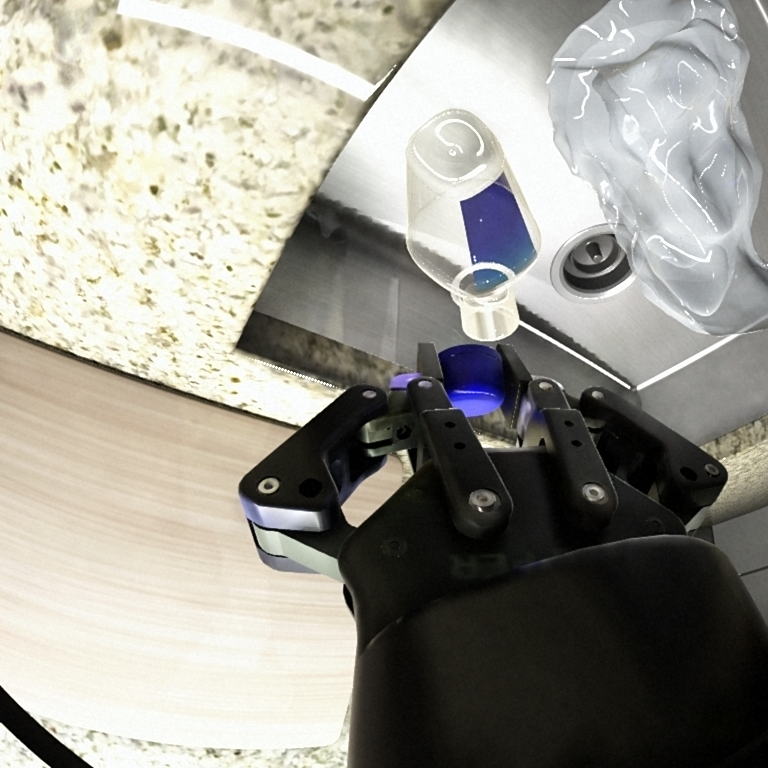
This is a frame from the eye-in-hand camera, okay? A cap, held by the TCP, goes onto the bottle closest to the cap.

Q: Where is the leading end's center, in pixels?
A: (466, 362)
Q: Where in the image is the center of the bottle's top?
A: (491, 323)
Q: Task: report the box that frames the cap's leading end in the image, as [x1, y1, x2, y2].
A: [431, 343, 501, 378]
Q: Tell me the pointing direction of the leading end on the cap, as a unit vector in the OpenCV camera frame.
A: [0.02, -0.89, 0.45]
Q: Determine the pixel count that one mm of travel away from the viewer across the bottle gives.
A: 1.4
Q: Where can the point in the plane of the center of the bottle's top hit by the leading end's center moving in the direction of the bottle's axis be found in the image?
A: (463, 334)
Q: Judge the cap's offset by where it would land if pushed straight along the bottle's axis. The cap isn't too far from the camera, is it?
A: Yes, it is.
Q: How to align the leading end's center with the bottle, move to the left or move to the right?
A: Right
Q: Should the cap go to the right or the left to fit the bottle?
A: It should go to the right.
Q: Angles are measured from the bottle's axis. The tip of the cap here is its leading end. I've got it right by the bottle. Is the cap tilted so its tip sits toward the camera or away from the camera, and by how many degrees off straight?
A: Tip toward the camera, 4.0°
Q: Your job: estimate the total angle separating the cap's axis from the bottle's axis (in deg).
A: 4.0°
